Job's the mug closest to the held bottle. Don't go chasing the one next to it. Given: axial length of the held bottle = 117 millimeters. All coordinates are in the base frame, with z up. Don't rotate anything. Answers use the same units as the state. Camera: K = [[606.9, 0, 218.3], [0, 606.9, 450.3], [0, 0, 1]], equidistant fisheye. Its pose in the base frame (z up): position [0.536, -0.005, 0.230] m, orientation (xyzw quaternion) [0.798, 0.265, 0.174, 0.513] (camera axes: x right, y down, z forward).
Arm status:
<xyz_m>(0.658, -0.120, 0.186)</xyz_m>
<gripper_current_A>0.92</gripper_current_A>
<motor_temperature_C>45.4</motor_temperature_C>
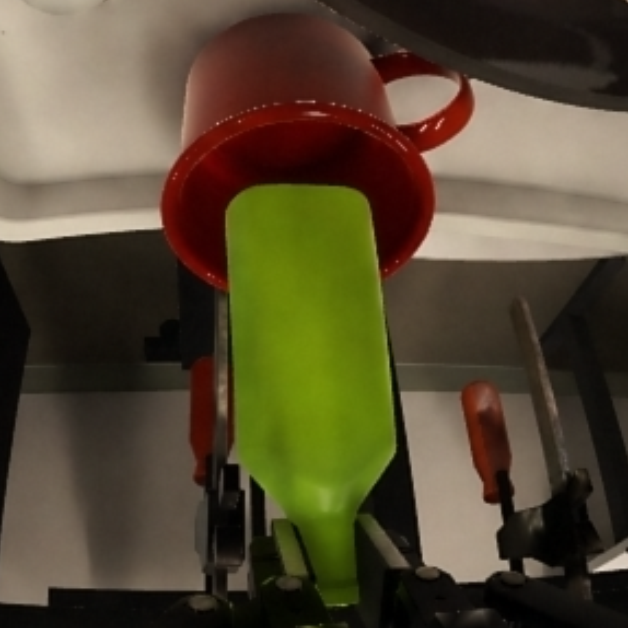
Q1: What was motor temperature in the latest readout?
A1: 45.4 C
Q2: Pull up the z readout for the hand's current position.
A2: 0.186
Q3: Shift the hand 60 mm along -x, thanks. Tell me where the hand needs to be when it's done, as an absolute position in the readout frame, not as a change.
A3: (0.598, -0.120, 0.186)
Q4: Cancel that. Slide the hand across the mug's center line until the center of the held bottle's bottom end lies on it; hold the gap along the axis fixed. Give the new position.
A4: (0.666, -0.127, 0.186)
